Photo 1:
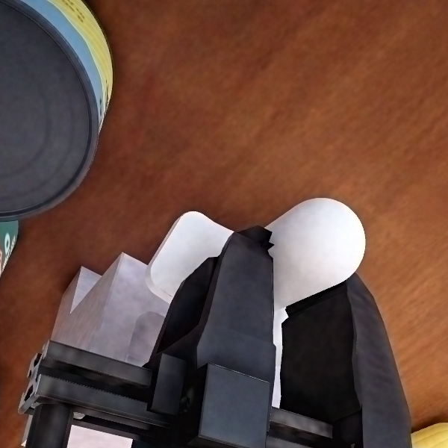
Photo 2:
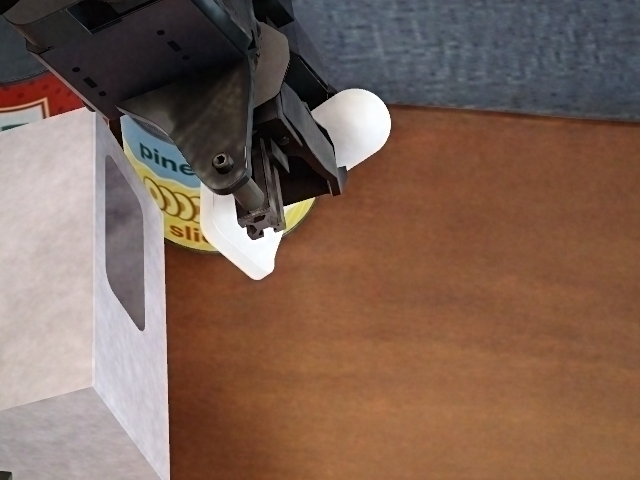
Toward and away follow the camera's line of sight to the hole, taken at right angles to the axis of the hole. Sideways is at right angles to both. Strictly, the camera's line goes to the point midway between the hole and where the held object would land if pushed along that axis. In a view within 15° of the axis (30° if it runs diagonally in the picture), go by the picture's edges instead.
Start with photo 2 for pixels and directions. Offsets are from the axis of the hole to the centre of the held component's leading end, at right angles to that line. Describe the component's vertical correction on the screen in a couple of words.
Move it down

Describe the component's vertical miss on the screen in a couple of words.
Too far up

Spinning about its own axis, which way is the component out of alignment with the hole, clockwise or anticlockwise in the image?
It's out clockwise.

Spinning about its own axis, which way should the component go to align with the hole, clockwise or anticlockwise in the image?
It should go anticlockwise.

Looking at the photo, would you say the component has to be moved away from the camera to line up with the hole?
No

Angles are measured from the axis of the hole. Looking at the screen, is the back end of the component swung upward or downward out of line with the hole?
upward

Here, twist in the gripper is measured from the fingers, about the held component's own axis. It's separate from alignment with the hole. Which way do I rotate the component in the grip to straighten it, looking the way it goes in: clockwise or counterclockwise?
counterclockwise

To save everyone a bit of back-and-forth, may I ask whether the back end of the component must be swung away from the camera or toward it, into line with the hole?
Away

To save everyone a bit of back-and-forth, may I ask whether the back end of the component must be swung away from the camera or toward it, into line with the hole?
Away

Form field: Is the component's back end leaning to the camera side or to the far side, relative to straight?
The back end leans 12.8° to the camera side.
